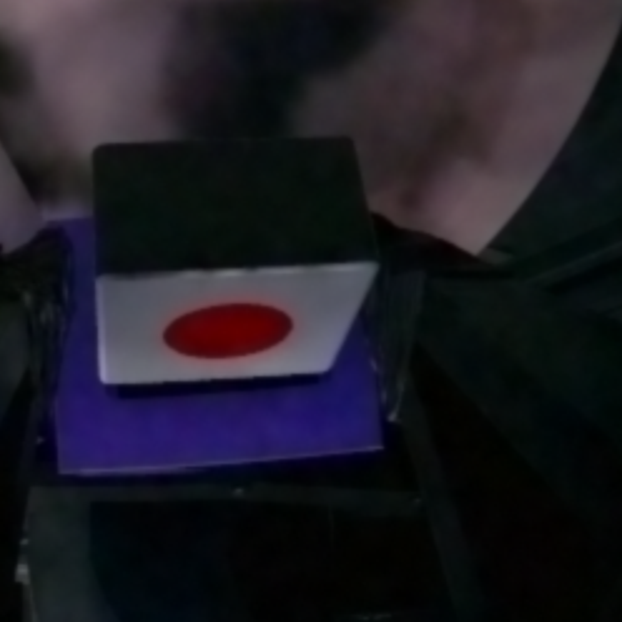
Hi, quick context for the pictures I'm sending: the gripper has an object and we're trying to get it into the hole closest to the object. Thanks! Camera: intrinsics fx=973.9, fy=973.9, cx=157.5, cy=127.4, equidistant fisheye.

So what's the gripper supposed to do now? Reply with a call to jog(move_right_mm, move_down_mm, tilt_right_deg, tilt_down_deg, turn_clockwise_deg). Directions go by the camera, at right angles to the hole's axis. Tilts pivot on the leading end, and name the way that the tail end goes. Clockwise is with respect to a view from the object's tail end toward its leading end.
jog(0.4, 0.4, -4, 21, 0)
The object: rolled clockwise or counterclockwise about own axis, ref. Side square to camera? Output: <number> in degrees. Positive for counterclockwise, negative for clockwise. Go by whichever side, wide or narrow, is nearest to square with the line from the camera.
11.9
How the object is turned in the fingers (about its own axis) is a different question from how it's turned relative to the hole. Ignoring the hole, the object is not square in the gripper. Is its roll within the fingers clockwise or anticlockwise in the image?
Anticlockwise
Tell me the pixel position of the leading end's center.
(211, 324)
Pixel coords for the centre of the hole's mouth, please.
(214, 329)
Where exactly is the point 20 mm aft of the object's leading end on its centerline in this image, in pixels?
(219, 263)
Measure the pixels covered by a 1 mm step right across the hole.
5.9
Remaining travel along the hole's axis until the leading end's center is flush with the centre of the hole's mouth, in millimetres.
Unclear from nearly end-on: about 0 to 10 mm. A look from the side would help.
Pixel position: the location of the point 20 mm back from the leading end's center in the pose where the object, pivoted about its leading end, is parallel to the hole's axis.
(210, 312)
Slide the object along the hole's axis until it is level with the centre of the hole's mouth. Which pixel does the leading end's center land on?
(211, 327)
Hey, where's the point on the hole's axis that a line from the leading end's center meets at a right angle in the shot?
(214, 326)
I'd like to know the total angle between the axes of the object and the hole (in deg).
21.5 deg
